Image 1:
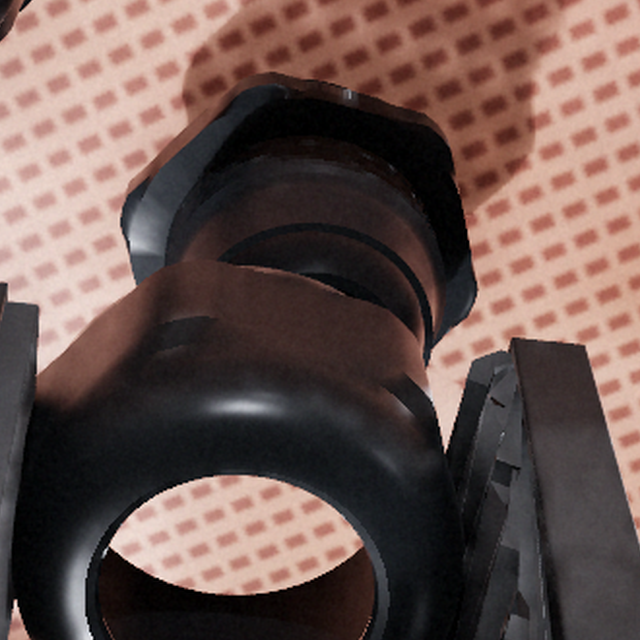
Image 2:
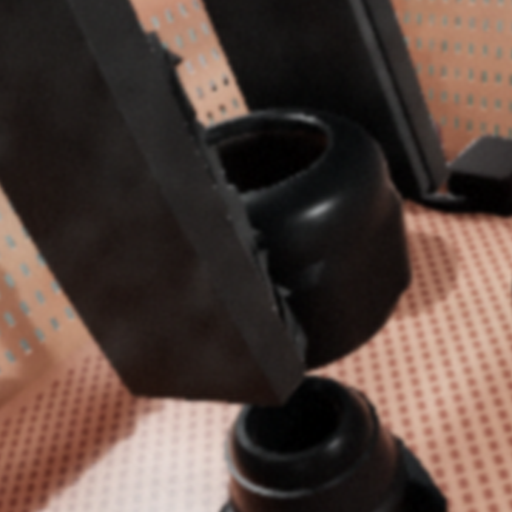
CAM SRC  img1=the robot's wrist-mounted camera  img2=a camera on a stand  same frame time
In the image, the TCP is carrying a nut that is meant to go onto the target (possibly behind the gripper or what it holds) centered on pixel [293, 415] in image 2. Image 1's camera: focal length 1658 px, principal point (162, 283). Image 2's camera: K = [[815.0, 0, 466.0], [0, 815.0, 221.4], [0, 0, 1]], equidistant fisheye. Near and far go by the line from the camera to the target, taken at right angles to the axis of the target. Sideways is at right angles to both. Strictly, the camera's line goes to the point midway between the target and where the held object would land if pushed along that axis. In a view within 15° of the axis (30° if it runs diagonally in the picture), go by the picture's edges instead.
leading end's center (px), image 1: (235, 445)
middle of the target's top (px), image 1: (309, 357)
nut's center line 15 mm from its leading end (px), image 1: (235, 527)
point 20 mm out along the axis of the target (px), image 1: (318, 455)
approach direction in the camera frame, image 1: [0.04, -0.42, 0.90]
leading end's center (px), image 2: (284, 299)
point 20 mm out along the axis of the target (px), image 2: (261, 322)
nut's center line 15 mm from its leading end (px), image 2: (264, 219)
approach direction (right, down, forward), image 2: [0.11, 0.84, 0.53]
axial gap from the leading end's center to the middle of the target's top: 18.4 mm
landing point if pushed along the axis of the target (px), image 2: (310, 383)
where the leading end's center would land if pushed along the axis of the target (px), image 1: (234, 357)
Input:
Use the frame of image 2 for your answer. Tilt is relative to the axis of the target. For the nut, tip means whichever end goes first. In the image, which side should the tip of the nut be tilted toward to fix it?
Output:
Right
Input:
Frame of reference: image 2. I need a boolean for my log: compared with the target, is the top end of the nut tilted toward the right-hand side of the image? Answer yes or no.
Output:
yes
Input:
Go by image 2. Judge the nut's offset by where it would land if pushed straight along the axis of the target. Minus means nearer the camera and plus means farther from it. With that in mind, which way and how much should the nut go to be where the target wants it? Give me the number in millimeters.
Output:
-6.5 mm
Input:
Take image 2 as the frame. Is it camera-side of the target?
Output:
No.
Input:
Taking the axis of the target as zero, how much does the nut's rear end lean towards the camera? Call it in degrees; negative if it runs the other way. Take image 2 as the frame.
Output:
1.2
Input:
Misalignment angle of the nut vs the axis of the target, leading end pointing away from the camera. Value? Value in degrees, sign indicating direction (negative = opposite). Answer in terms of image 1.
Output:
2.1
